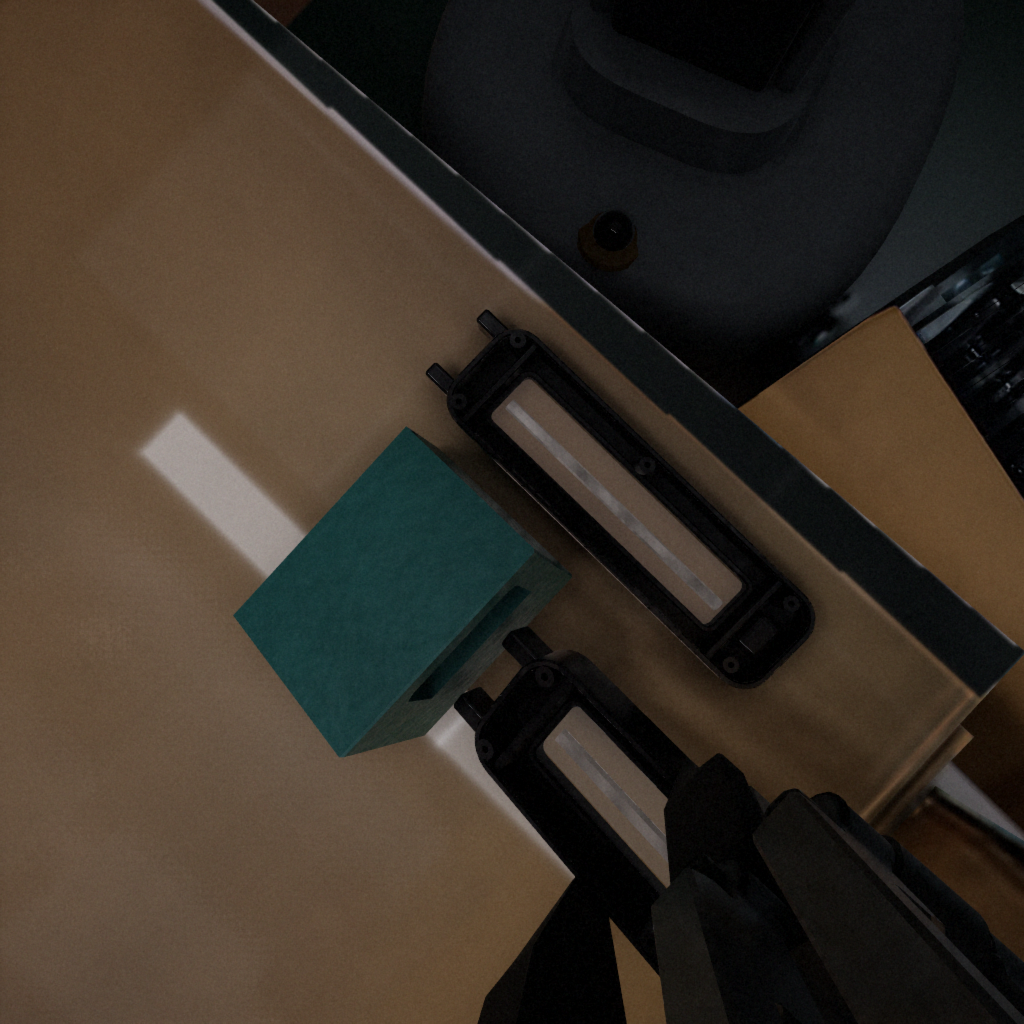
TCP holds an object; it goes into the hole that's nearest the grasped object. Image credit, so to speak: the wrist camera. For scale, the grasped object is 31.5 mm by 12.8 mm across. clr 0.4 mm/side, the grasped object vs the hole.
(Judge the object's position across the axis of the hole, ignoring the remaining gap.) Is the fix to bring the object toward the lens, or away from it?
Toward the lens, 14.8 mm.
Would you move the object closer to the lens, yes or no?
Yes
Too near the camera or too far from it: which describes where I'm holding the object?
Too far from it.
